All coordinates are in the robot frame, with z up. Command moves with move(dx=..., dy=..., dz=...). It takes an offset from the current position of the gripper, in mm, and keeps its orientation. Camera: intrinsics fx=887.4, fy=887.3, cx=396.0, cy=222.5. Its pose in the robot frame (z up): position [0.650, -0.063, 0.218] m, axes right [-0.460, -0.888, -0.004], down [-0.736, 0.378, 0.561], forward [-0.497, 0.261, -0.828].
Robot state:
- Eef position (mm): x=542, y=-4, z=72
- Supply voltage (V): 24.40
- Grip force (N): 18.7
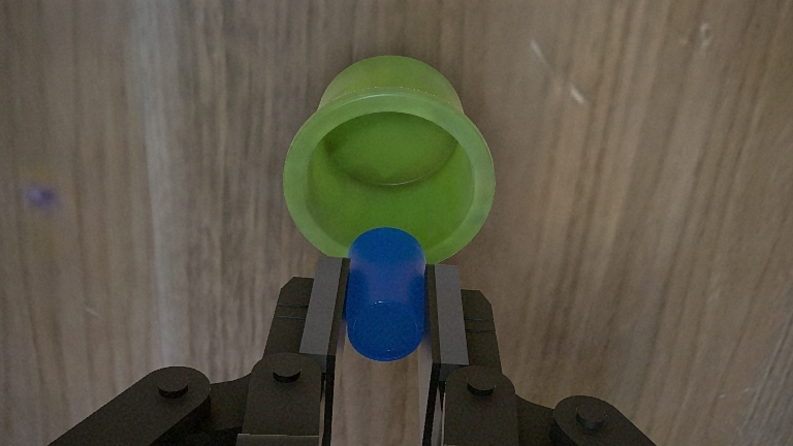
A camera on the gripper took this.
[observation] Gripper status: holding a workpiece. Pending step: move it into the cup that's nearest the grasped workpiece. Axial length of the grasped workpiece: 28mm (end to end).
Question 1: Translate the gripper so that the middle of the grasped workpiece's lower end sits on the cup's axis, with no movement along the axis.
move(dx=8, dy=-5, dz=0)

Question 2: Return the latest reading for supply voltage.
24.40 V
